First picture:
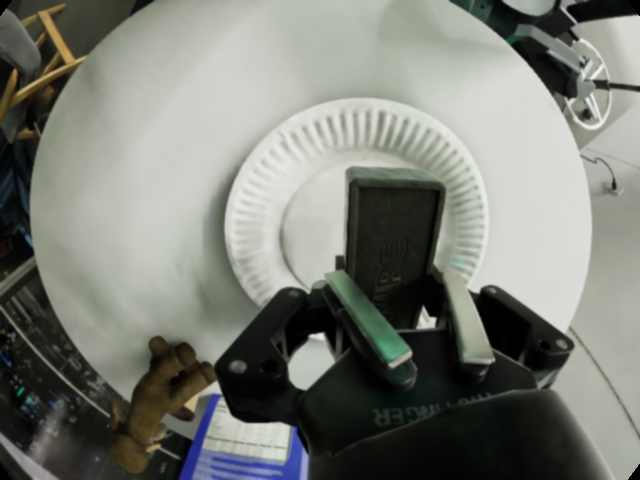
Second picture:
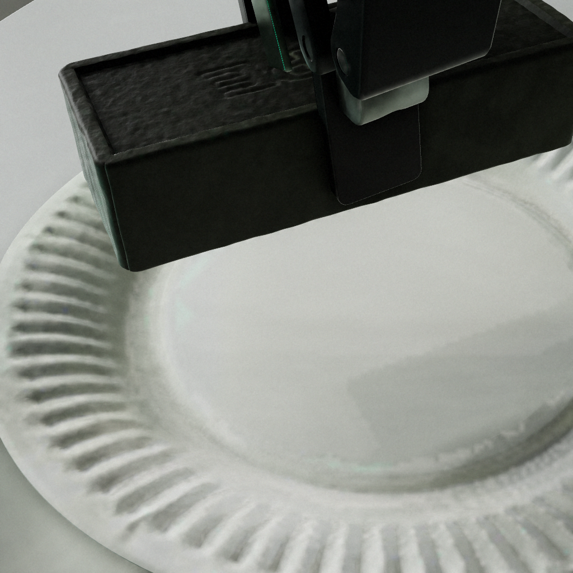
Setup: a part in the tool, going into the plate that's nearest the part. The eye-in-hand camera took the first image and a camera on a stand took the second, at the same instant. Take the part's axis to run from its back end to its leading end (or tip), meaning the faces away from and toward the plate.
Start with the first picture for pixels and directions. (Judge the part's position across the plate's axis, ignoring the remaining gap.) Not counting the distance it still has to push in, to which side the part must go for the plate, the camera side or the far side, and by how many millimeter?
To the far side, 9.9 mm.
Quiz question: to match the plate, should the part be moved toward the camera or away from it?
Away from it
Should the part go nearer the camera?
No
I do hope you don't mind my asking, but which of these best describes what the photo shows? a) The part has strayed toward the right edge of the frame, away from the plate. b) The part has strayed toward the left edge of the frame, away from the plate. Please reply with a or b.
a
